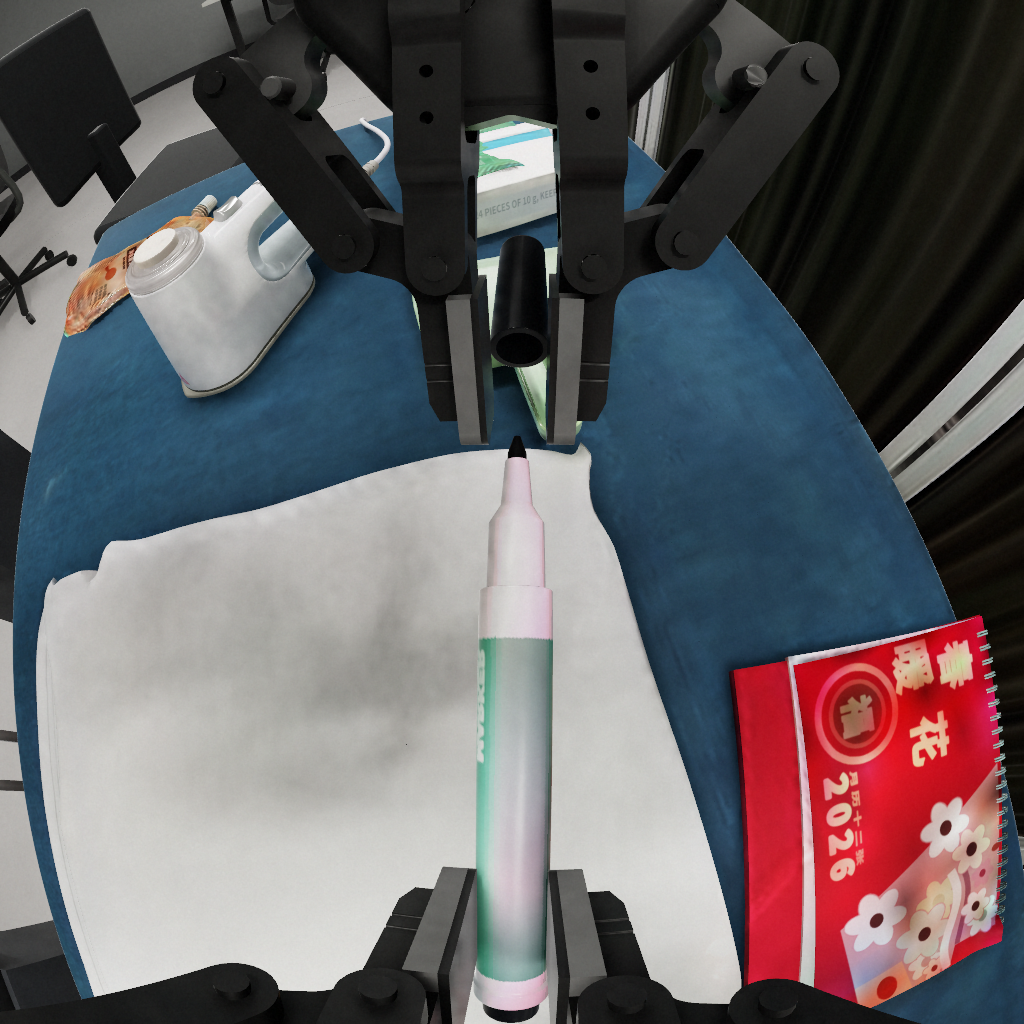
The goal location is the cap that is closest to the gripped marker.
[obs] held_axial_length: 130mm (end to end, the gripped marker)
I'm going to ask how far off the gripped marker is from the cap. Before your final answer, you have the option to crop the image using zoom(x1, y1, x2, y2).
zoom(320, 240, 650, 570)
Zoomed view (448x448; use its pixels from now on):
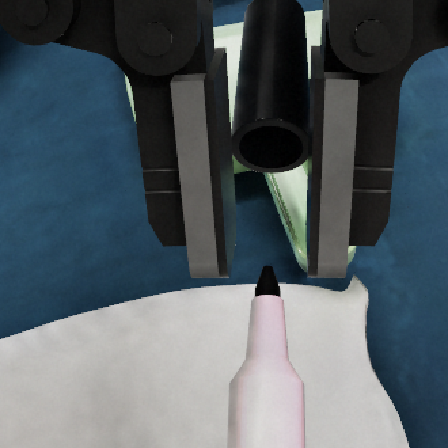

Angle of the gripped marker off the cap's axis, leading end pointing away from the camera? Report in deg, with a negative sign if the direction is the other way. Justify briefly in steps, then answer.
Leading end at (267, 267)
20 mm back along its center line: (266, 385)
If it were straight, that would be at (264, 380)
The difference has a component of 6.3 px farther from the camera
At about 2.6 px/mm, that's 6.3 / 2.6 = 2.4 mm
Its back end leans asin(2.4 / 20) = 7° that way, so its leading end points closer to the camera
Answer: -7

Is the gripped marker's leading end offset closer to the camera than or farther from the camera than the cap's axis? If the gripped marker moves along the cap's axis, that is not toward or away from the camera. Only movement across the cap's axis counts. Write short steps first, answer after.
Leading end at (267, 267), cap at (271, 147)
Gap along the axis ≈ 31.1 mm
Pushed straight in, it lands at (271, 129)
Its miss has a component of 18.3 px closer to the camera
Scale that way ≈ 3.53 px/mm
Offset = 18.3 / 3.53 = 5.2 mm
Answer: closer

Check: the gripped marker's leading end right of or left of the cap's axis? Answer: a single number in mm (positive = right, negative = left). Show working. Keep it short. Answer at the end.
Leading end at (267, 267), cap at (271, 147)
Gap along the axis ≈ 31.1 mm
Pushed straight in, it lands at (271, 129)
Its miss has a component of 0.4 px right
Scale that way ≈ 5.26 px/mm
Offset = 0.4 / 5.26 = 0.1 mm
Answer: 0.1

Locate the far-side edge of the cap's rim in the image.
(270, 168)

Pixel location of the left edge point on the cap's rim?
(238, 147)
